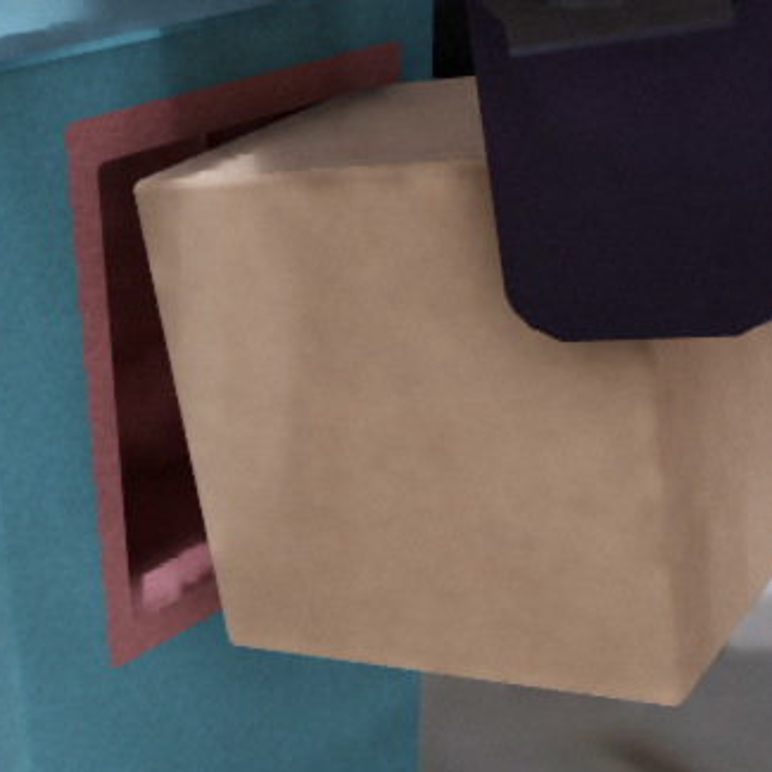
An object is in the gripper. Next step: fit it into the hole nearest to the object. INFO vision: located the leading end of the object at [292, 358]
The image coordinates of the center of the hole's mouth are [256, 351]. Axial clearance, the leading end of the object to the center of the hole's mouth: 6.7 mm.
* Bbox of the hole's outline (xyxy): [96, 85, 377, 623]
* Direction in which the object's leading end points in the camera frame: [-0.81, -0.09, 0.58]
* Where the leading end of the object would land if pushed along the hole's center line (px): [245, 345]
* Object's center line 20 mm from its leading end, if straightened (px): [444, 400]
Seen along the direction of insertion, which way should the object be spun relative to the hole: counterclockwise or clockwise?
It should be spun clockwise.
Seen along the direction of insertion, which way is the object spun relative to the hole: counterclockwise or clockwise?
It's spun counterclockwise.
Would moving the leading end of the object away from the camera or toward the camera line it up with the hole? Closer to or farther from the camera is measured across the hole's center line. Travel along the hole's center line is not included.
Away
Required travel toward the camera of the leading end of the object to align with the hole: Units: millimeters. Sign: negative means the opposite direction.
-2.0
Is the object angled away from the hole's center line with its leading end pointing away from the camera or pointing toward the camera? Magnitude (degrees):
3° toward
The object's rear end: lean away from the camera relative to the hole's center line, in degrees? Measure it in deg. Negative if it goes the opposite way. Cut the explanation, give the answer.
3
